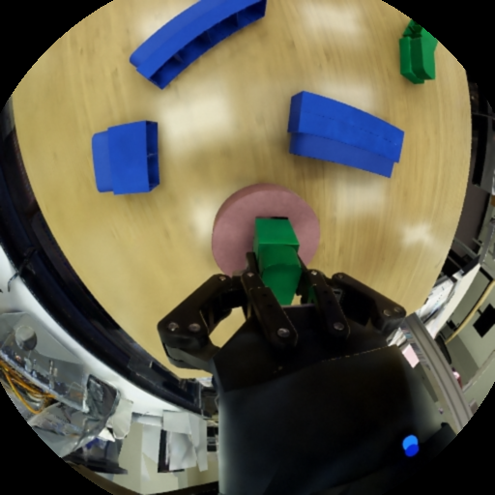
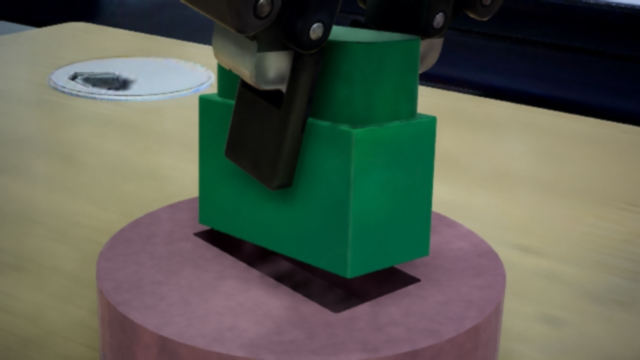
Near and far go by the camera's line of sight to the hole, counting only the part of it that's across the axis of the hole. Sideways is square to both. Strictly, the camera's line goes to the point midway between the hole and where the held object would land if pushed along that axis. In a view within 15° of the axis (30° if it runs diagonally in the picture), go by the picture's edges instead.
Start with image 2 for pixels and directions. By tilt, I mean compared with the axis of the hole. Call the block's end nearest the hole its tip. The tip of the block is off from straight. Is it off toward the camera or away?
toward
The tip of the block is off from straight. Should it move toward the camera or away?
away
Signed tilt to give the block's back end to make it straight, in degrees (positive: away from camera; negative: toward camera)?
-6°
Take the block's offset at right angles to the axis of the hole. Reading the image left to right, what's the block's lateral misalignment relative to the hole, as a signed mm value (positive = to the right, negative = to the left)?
+1.8 mm
